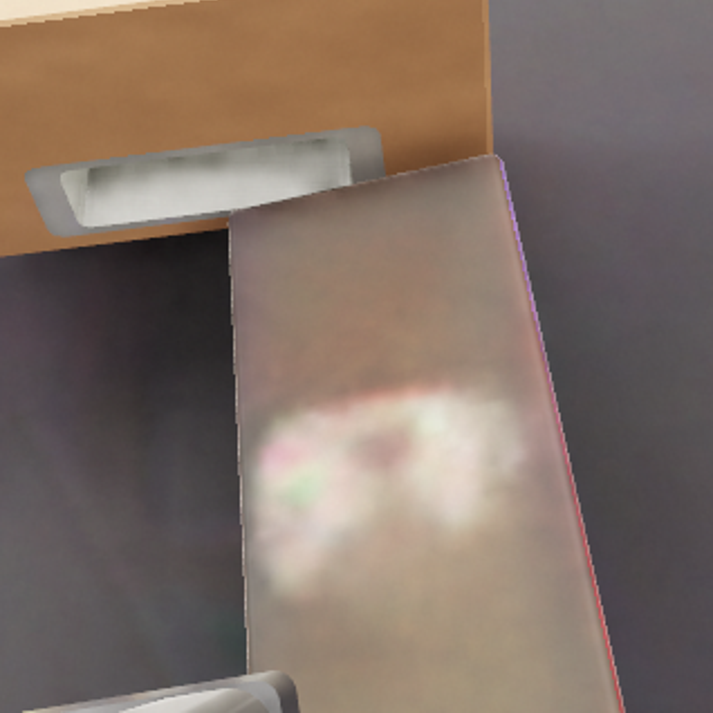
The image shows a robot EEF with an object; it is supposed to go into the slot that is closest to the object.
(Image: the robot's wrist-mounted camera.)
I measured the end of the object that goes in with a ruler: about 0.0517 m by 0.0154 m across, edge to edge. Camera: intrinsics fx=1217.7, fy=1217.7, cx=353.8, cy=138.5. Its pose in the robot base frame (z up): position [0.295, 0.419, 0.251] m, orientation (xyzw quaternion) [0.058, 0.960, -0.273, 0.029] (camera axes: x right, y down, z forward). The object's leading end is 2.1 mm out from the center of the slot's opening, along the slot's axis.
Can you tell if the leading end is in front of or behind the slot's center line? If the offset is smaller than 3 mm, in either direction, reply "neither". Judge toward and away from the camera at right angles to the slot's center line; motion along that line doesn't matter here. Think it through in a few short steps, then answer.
Leading end at (369, 200), slot at (209, 183)
Gap along the axis ≈ 2.1 mm
Pushed straight in, it lands at (368, 191)
Its miss has a component of 17.1 px away from the viewer
Scale that way ≈ 3.55 px/mm
Offset = 17.1 / 3.55 = 4.8 mm
=> Behind

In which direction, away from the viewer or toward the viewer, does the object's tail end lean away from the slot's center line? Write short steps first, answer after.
Leading end at (369, 200)
50 mm back along its center line: (401, 450)
If it were straight, that would be at (396, 438)
The difference has a component of 14.0 px away from the viewer
At about 3.17 px/mm, that's 14.0 / 3.17 = 4.4 mm
Its tail end leans asin(4.4 / 50) = 5° that way, so its leading end points toward the viewer
=> Away

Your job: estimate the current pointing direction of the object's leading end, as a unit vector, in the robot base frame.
[0.01, -0.99, -0.11]

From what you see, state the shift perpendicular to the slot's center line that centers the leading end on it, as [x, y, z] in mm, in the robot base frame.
[28.8, -1.6, 7.8]

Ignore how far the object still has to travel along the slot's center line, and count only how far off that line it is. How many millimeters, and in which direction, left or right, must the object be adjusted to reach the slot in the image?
29.5 mm, left

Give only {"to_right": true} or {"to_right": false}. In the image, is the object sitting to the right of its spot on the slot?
{"to_right": true}

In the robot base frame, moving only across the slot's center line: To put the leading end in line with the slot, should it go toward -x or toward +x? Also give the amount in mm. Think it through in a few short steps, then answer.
Move to the right ≈ -29.5 mm, along [-0.99, 0.02, -0.11]
Move away from the viewer ≈ -4.8 mm, along [0.11, 0.20, -0.97]
x: -29.5 × -0.99 + -4.8 × 0.11 = 28.7 mm
=> +x, 28.7 mm

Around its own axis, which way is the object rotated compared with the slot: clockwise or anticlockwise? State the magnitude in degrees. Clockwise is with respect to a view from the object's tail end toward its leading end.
Anticlockwise, 7 deg

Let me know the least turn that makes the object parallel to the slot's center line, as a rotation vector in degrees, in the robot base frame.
[5, 0, -1]
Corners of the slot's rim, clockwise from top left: (56, 172), (345, 135), (355, 194), (80, 228)
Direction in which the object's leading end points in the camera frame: [-0.10, -0.78, 0.62]
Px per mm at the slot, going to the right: 5.5
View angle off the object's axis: 55 deg
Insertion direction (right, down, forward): [-0.08, -0.72, 0.69]
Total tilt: 5 deg
